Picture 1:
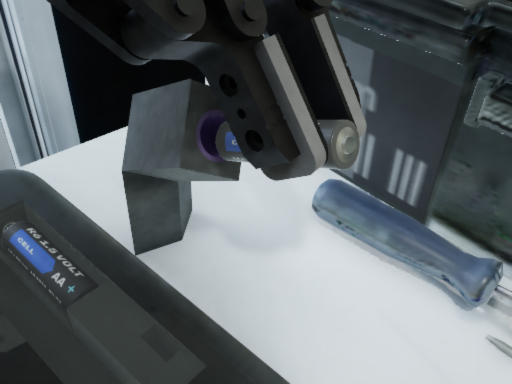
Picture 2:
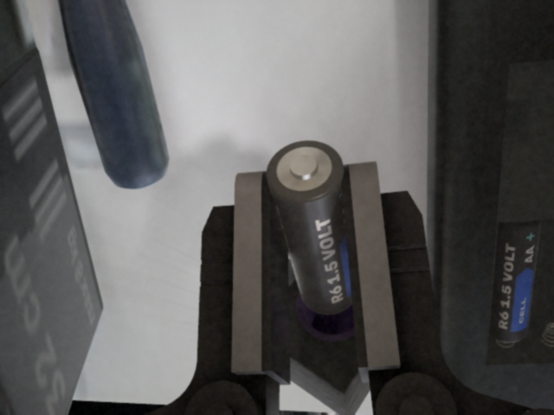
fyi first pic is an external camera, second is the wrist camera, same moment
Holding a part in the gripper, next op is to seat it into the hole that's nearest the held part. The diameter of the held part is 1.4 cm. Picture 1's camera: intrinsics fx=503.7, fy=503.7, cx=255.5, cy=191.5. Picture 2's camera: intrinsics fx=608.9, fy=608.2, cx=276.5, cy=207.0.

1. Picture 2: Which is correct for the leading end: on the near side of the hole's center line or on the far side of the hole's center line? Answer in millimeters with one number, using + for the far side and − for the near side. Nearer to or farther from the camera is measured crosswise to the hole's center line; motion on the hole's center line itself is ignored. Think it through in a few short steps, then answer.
Picture 2: leading end at (328, 289), hole at (332, 305)
Picture 1: leading end at (229, 140), hole at (217, 135)
Let g be the gap along the axis, d the offset away from picture 2's camera, and s the offset to the right in picture 2
s ≈ -0.3 mm
In picture 2 it looks 3.8 mm out along the axis: 0.33 g + 0.94 d = 3.8
In picture 1 it looks 3.9 mm out along the axis: 0.61 g + 0.33 d - 0.72 s = 3.9
Solving: g = 4.8 mm, d = 2.4 mm
Answer: 2.4
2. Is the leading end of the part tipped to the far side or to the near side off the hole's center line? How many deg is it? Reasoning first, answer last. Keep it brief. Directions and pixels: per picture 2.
If it were straight, the part would be seen about 21° from end-on
It's seen about 27° from end-on
Its back end leans 27 - 21 = 6° to the far side, so its leading end points to the near side
Answer: 6° to the near side
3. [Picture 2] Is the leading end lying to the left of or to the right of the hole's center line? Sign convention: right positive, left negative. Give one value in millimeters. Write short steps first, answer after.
Leading end at (328, 289), hole at (332, 305)
Gap along the axis ≈ 4.7 mm
Pushed straight in, it lands at (330, 296)
Its miss has a component of 1.0 px left
Scale that way ≈ 4.01 px/mm
Offset = 1.0 / 4.01 = 0.2 mm
Answer: -0.2
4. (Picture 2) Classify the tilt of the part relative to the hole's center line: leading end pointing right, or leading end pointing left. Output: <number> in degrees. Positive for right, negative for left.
1
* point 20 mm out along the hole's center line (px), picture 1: (255, 131)
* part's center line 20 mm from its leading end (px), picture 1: (272, 142)
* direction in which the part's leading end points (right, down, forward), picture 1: [-0.71, -0.10, 0.69]
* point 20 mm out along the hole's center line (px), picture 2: (327, 275)
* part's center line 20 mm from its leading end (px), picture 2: (320, 248)
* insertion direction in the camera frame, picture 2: [0.14, 0.47, 0.87]
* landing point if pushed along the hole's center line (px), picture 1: (221, 141)
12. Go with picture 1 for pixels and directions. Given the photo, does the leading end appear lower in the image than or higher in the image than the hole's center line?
lower
